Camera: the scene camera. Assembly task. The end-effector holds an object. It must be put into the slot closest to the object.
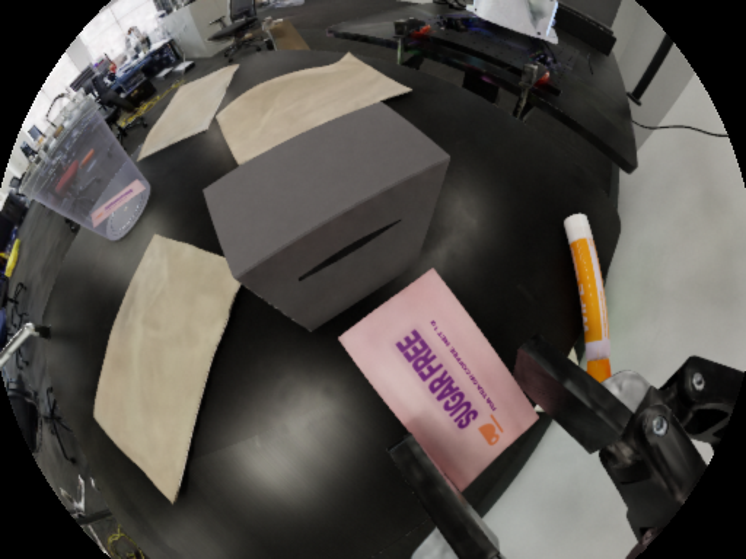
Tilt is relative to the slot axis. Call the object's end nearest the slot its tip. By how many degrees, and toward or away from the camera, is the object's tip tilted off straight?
6 degrees, toward the camera.
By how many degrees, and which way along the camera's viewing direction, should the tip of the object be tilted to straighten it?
6° away from the camera
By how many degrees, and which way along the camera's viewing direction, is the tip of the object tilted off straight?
6° toward the camera
